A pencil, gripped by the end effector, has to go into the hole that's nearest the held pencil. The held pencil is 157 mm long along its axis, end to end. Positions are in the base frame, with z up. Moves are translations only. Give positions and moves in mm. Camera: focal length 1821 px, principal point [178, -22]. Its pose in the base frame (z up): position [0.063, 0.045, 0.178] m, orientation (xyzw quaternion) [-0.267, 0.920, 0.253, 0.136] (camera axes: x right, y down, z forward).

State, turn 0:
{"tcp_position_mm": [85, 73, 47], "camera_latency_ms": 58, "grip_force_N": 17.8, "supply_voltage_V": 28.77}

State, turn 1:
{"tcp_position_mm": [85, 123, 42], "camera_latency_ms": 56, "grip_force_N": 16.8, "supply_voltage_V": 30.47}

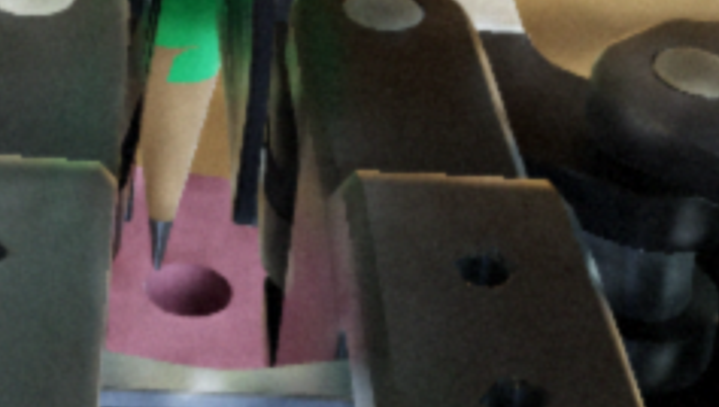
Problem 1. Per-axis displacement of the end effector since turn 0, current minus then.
[0, 50, -5]
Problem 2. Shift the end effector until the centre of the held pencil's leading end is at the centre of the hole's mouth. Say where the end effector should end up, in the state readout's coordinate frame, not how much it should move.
[82, 124, 41]
